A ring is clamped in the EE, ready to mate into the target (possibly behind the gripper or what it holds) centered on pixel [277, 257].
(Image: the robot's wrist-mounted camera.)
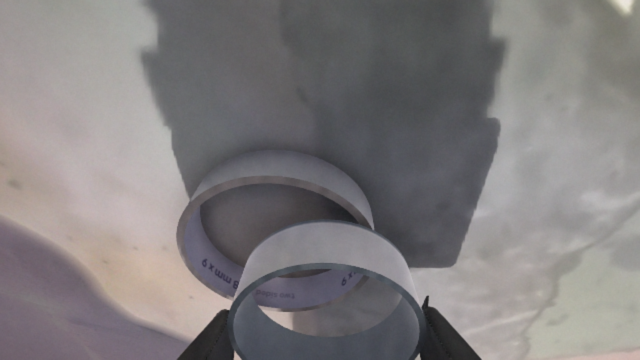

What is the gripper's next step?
Swing the ring's tail end 8 deg farther from the camera, pivoting on its leading end. Move the ring 19 mm left and 6 mm closer to the camera. Then push it straight in.
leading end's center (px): (326, 286)
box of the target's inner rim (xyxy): [184, 183, 369, 308]
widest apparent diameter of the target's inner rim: 187 px
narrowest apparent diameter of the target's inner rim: 123 px
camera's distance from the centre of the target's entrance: 11.3 cm
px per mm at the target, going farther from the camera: 1.8
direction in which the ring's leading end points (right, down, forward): [0.03, -0.46, 0.89]
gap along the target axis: 6 mm
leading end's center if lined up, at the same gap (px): (275, 271)
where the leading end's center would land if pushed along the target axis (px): (326, 272)
